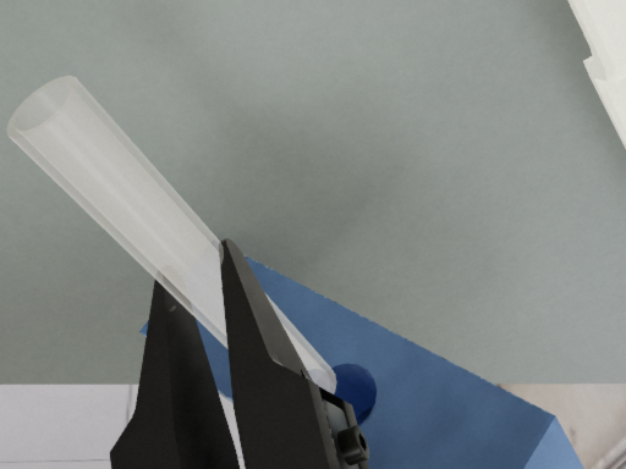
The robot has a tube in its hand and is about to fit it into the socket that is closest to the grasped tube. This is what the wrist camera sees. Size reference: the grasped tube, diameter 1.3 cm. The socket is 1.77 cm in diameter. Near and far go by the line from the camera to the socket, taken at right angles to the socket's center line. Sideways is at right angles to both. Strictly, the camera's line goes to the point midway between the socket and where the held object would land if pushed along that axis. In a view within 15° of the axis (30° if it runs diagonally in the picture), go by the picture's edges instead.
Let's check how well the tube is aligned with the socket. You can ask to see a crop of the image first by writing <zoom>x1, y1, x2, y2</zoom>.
<zoom>260, 299, 430, 469</zoom>
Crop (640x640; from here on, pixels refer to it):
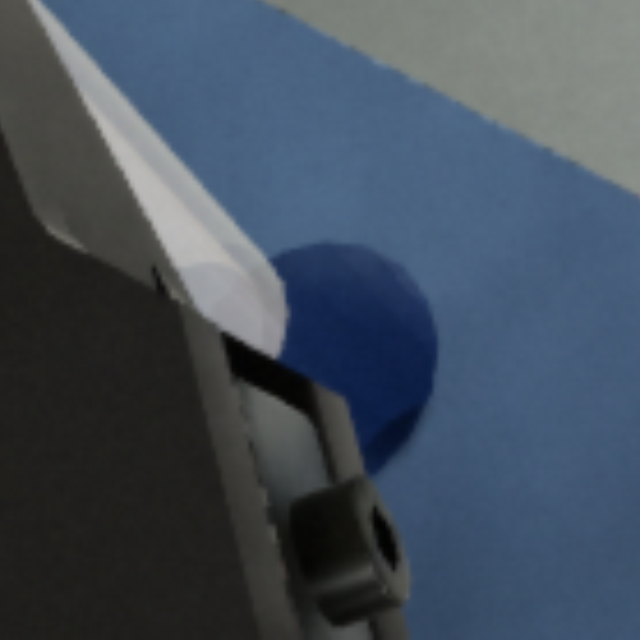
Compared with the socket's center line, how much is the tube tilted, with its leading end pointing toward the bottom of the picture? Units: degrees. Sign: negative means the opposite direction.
2
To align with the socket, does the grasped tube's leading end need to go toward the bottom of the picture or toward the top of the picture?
up
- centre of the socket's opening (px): x=306, y=371
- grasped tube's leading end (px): x=188, y=337
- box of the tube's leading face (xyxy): [92, 241, 287, 436]
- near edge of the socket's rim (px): x=396, y=455
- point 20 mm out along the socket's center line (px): x=163, y=230
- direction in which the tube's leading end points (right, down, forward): [0.44, 0.61, 0.66]
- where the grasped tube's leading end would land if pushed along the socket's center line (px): x=270, y=414
